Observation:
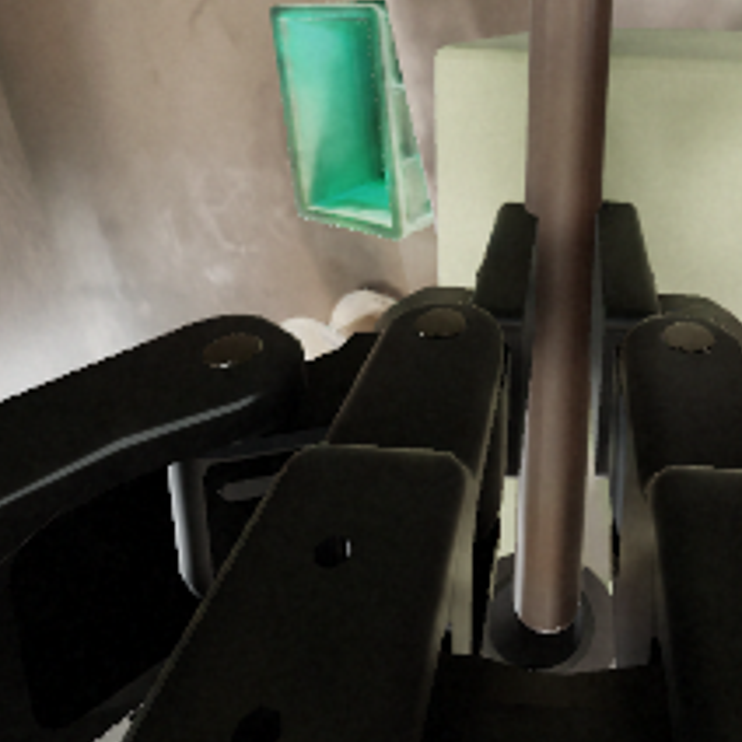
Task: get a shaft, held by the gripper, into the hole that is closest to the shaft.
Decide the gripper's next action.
It's lined up and straight, so push it straight in.
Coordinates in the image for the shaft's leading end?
[546, 603]
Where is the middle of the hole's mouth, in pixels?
[535, 620]
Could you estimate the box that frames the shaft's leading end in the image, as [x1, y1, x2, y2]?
[513, 574, 580, 635]
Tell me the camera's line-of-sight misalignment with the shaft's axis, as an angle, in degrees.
42°
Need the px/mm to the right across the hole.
5.5
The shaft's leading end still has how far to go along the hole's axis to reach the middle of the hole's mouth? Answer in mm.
3 mm
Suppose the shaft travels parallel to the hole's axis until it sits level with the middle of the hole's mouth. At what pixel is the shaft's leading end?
[546, 614]
